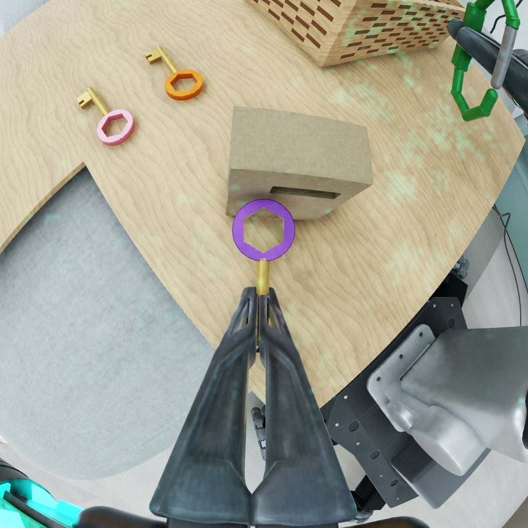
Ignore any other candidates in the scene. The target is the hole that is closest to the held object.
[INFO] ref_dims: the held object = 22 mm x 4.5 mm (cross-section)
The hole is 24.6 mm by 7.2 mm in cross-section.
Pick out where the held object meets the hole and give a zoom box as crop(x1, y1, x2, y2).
crop(130, 100, 360, 330)
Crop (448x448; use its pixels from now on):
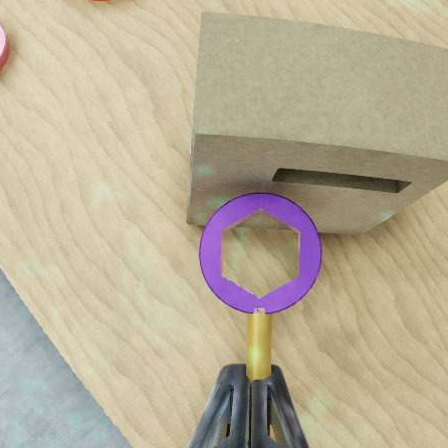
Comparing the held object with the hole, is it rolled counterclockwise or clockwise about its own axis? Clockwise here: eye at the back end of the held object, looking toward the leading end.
counterclockwise
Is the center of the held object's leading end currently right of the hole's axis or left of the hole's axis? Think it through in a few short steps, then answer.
Leading end at [261, 194], hole at [342, 180]
Gap along the axis ≈ 1.9 mm
Pushed straight in, it lands at [262, 184]
Its miss has a component of 80.4 px left
Scale that way ≈ 5.53 px/mm
Offset = 80.4 / 5.53 = 14.5 mm
So: left
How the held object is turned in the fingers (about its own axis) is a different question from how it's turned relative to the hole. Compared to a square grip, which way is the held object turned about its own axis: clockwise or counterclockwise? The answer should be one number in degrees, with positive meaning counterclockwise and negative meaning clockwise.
1
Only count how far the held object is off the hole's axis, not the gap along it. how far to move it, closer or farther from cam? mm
closer, 2.6 mm
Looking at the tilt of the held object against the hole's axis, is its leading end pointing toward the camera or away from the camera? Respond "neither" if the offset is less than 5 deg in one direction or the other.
toward
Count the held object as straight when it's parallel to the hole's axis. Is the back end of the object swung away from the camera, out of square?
Yes
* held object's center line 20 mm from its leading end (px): [259, 303]
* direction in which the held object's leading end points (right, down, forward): [0.02, -1.00, -0.05]
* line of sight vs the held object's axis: 79 deg
